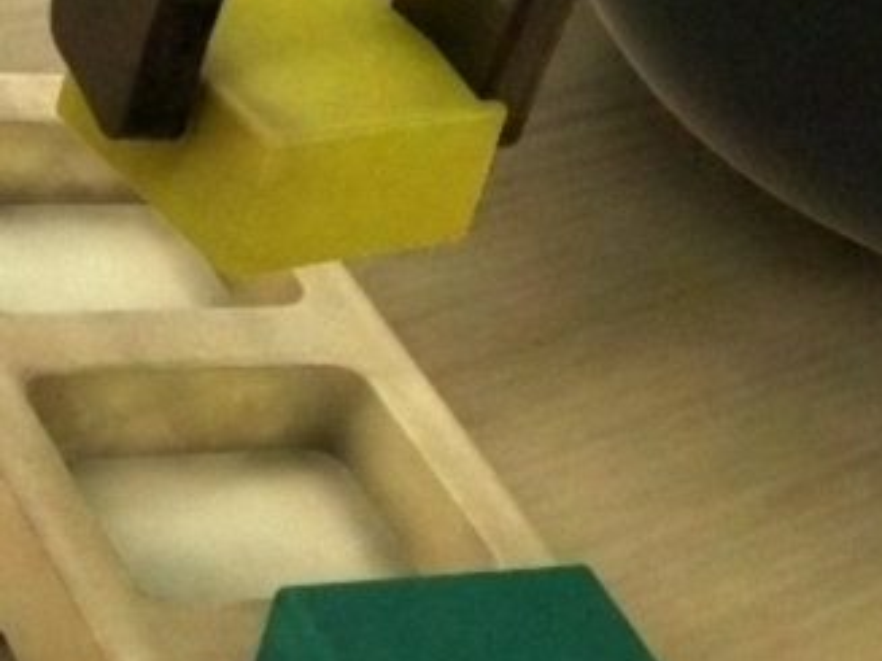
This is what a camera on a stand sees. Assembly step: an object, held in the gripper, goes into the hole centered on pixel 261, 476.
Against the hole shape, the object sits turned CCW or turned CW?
CCW
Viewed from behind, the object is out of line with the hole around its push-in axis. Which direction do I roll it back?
Clockwise
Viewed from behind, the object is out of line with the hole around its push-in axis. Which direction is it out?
Counterclockwise
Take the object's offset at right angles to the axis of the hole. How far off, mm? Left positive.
8.5 mm
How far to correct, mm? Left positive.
-8.5 mm
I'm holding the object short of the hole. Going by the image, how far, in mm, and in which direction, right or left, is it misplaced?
8.5 mm, left
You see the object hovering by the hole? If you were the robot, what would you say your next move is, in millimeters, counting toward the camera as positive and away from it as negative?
+18.6 mm
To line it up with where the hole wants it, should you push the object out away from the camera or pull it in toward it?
Pull in
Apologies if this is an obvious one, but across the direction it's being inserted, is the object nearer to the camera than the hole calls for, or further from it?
further
